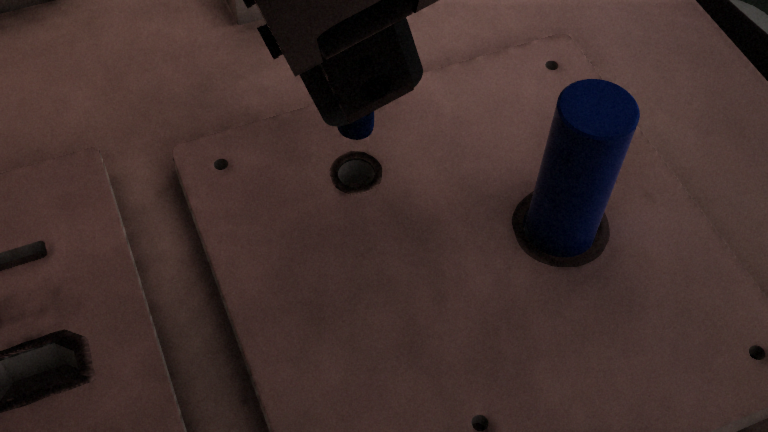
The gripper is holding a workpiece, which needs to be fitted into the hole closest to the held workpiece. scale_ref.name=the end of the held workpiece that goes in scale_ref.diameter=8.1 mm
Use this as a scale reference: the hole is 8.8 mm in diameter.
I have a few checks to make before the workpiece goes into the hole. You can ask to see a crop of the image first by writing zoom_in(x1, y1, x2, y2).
zoom_in(270, 90, 410, 230)
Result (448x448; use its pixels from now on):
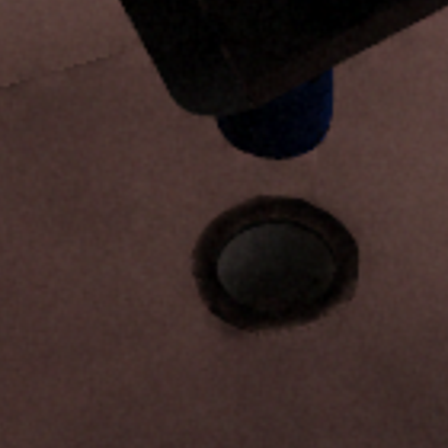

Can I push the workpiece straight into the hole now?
Yes. It's lined up and straight, so guide it straight in.

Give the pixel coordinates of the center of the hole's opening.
(275, 264)

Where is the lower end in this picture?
(274, 119)

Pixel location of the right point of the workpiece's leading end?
(333, 119)

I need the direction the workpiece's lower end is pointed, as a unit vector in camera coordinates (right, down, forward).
[-0.02, 0.58, 0.81]

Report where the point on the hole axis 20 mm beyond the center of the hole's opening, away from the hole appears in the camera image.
(275, 85)

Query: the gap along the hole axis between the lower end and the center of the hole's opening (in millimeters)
16 mm

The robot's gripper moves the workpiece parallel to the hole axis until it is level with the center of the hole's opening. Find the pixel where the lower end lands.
(275, 260)
